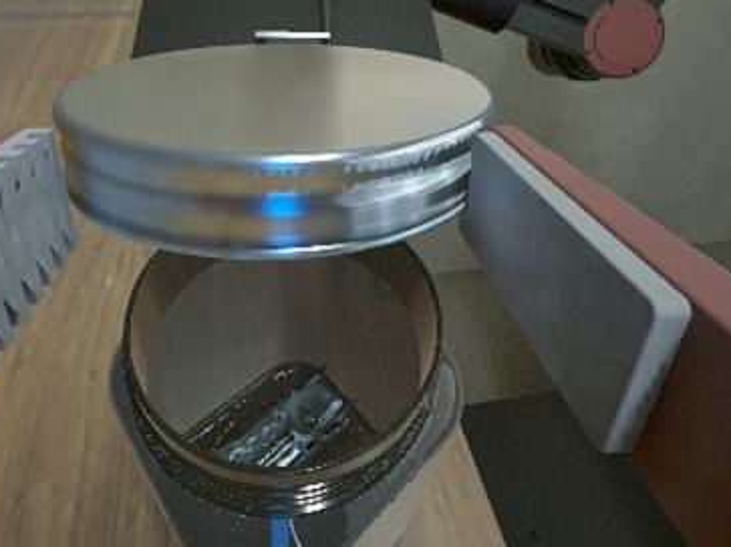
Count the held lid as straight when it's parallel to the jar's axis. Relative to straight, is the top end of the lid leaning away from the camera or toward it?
It leans 15 degrees away from the camera.

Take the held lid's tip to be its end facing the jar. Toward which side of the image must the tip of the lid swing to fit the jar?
Left

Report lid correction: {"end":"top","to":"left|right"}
{"end":"top","to":"right"}

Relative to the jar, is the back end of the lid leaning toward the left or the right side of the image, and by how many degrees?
Toward the left side, 2 degrees

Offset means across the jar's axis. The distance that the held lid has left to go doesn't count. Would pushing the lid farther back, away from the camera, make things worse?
Yes

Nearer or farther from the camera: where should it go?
nearer
